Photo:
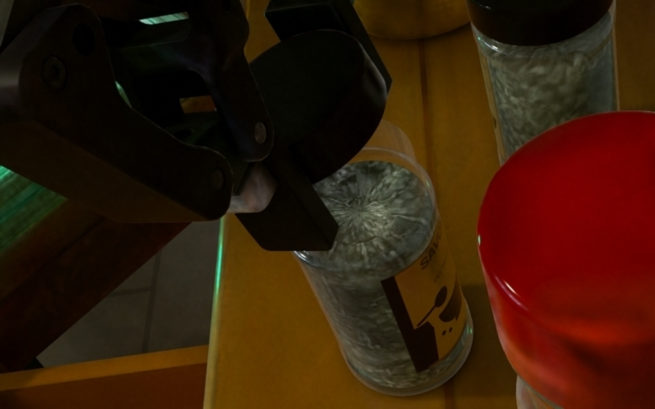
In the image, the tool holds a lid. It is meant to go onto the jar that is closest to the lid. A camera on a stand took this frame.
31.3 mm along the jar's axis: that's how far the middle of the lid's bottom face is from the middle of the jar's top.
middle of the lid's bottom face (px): [309, 125]
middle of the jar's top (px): [355, 203]
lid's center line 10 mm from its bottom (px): [289, 99]
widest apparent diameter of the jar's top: 158 px
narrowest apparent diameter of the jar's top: 118 px
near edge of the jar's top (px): [378, 261]
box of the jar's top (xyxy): [280, 145, 432, 267]
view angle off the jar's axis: 41.5 deg
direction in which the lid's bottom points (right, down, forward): [0.48, 0.60, 0.63]
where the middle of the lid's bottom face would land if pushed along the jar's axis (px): [340, 200]
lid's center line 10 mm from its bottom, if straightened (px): [298, 98]
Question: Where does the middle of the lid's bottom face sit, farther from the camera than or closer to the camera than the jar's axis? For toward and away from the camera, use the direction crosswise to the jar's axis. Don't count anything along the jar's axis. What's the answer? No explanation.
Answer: farther
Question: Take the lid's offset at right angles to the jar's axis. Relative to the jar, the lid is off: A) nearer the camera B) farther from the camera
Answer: B
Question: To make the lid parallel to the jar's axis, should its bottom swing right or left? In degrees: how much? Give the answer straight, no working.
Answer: left, 12.4 deg
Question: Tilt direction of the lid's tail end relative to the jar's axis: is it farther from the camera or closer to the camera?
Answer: farther
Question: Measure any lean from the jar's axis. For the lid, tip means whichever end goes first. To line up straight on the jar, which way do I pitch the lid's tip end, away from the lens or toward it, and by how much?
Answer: Away from the lens, 7.1°
